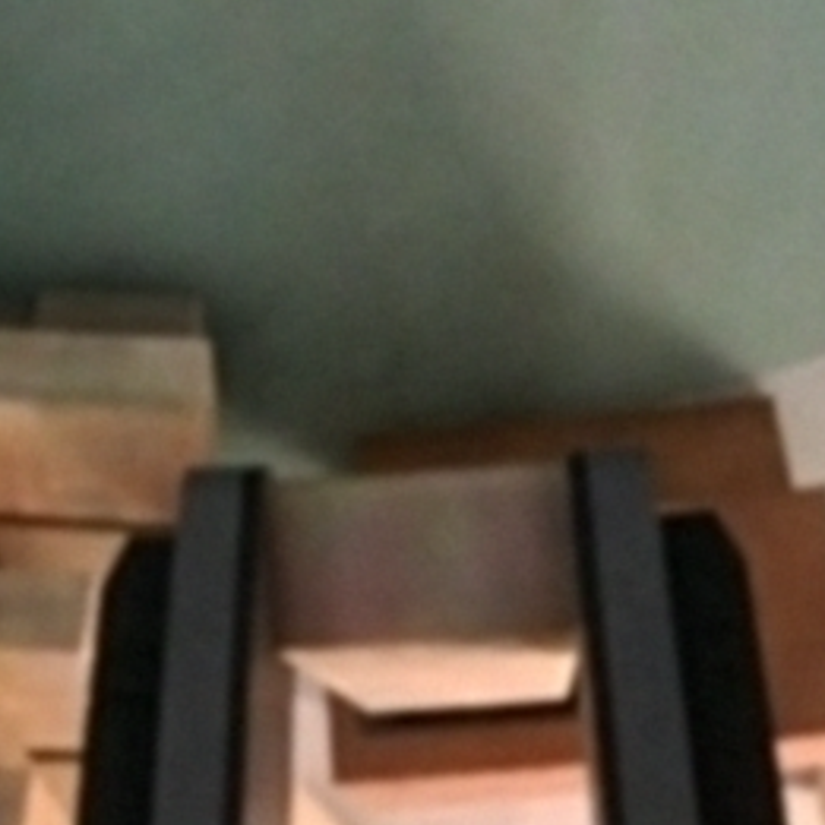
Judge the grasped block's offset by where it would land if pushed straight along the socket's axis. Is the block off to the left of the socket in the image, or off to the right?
It's off to the left.

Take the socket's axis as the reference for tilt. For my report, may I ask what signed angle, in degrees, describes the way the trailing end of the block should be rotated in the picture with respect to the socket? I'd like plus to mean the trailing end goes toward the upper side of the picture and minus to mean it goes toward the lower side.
+5°

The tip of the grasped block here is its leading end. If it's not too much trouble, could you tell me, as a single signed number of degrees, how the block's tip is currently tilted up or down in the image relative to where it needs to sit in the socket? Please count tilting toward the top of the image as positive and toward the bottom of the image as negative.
+5°

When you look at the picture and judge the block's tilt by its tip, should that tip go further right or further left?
The tip should go further right.

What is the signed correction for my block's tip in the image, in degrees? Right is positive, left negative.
3°

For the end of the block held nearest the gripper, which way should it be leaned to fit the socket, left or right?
left
